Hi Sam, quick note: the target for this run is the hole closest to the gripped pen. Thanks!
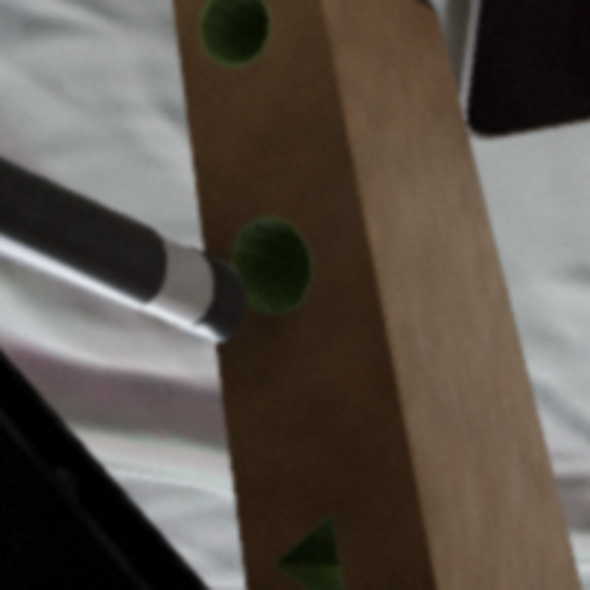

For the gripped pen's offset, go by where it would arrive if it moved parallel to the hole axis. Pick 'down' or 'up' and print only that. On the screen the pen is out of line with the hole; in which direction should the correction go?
up

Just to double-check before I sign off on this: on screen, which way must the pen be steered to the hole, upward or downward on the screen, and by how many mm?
Upward, 6 mm

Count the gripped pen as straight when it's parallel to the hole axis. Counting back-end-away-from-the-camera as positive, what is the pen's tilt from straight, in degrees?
9 degrees

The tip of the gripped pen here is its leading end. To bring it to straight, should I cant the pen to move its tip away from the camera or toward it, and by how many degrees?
Tip away from the camera, 9°

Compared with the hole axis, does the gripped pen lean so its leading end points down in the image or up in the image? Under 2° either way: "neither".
down

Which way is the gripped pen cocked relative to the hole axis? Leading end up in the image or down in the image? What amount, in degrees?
6° down

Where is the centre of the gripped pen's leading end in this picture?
(220, 303)

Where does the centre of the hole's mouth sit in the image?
(271, 264)

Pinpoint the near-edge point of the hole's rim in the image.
(310, 275)

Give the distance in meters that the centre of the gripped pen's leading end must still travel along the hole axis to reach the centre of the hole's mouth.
0.011 m

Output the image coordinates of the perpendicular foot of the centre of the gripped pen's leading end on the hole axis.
(228, 251)

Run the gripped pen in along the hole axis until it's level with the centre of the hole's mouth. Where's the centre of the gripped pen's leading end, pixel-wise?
(264, 314)
